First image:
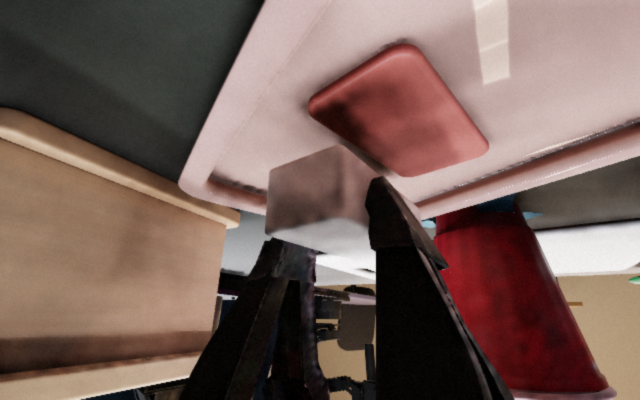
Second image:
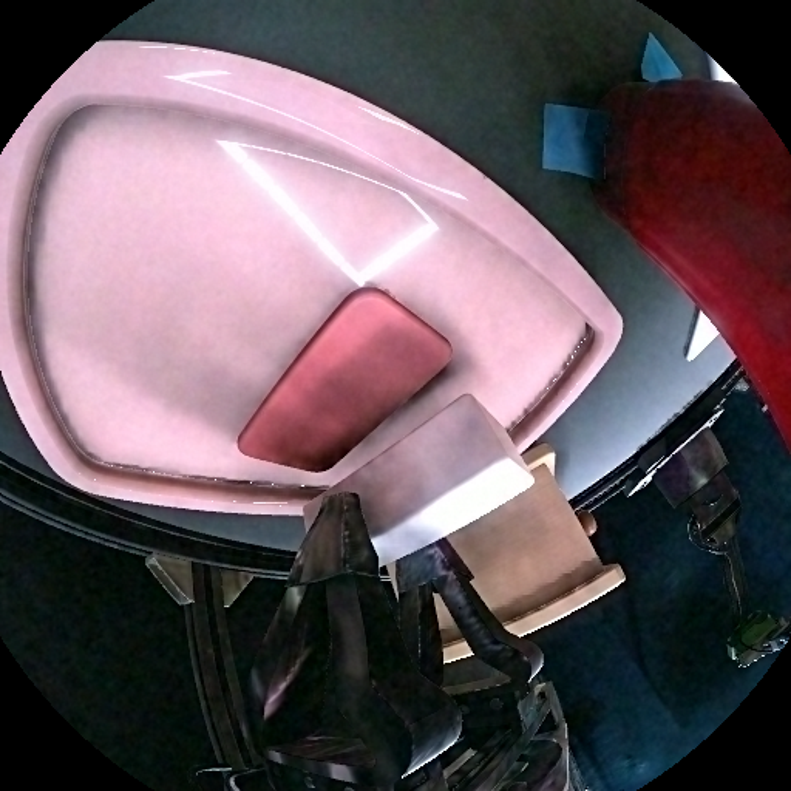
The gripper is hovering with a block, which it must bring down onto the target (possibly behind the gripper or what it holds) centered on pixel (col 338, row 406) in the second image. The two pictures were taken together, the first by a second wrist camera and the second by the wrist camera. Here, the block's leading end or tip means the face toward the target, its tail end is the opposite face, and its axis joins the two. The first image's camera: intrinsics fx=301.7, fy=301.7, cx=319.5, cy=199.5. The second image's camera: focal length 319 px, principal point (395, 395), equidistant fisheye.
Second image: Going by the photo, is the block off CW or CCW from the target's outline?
It's off 7° CW.

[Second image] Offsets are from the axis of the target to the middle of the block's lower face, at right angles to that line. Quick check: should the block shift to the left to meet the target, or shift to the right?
It should shift to the left.

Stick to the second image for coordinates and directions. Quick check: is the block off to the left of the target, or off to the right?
It's off to the right.

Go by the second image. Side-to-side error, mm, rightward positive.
13.5 mm

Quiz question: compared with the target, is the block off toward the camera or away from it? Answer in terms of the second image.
Away from it

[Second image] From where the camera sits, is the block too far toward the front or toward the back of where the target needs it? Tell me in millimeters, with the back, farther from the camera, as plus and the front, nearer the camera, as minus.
+20.1 mm
